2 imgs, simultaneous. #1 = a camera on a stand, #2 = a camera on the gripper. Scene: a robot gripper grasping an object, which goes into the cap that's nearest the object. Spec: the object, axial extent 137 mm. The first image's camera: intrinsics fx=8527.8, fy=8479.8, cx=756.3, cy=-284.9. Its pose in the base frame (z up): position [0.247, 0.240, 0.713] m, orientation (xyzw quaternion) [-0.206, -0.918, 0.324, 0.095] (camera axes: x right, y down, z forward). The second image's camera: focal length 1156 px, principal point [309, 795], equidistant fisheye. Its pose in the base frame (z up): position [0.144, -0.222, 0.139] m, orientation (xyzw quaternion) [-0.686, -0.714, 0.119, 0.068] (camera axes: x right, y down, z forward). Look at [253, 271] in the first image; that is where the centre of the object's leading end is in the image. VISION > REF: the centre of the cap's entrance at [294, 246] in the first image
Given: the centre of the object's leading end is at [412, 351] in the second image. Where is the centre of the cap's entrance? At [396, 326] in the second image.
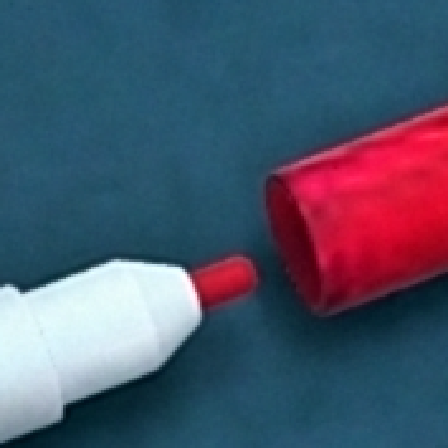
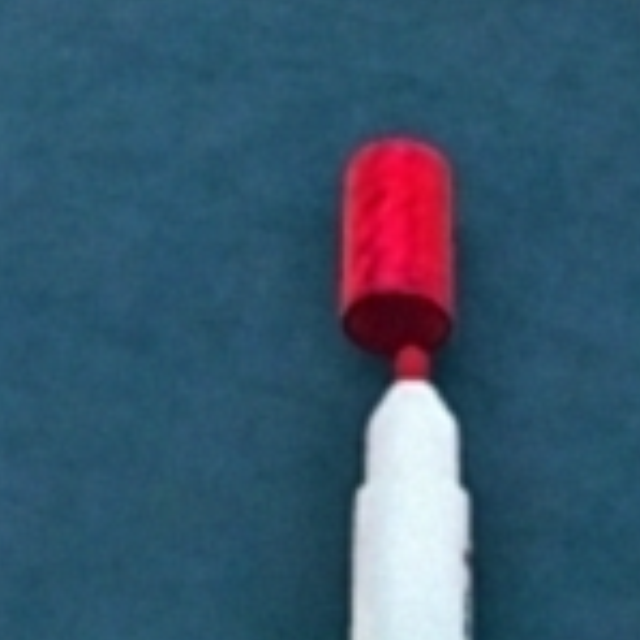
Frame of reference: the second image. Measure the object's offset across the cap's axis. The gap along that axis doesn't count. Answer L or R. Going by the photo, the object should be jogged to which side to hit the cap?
L
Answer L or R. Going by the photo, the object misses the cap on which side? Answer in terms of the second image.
R
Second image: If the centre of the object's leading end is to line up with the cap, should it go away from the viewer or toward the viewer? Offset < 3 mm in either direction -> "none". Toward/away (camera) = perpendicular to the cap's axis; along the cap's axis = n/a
none
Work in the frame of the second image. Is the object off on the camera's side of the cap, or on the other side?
the camera's side
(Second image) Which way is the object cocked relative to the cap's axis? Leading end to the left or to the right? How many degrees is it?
0°
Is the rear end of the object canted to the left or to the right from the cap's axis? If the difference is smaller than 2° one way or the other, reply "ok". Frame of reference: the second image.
ok
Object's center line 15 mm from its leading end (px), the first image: [117, 322]
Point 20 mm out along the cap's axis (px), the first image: [113, 313]
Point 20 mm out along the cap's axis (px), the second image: [394, 444]
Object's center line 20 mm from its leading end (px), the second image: [412, 474]
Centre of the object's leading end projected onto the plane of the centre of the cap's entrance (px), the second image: [412, 320]
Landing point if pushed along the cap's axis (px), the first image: [303, 252]
